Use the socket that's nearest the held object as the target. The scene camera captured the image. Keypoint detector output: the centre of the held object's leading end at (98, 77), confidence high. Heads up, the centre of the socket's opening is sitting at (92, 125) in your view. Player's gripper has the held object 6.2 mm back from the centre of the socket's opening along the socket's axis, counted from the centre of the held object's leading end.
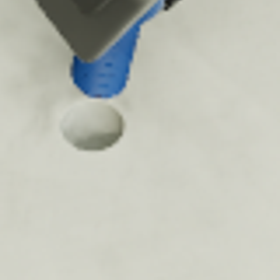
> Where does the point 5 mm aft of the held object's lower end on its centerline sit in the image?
(103, 56)
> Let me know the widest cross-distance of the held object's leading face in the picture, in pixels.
58 px
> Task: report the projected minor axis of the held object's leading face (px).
46 px
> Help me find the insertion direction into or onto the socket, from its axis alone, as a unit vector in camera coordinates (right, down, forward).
[0.08, 0.59, 0.80]
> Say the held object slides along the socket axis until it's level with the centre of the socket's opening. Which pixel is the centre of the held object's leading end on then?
(98, 103)
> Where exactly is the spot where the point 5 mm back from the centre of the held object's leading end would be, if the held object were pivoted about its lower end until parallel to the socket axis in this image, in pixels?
(98, 55)
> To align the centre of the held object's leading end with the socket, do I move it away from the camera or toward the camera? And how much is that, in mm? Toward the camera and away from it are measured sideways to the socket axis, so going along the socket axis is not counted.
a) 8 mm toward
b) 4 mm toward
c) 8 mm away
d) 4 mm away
b
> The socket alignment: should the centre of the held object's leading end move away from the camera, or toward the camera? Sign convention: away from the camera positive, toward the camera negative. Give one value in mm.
-4
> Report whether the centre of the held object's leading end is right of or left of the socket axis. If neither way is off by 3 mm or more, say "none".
none
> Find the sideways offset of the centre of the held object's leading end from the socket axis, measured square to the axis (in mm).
4 mm
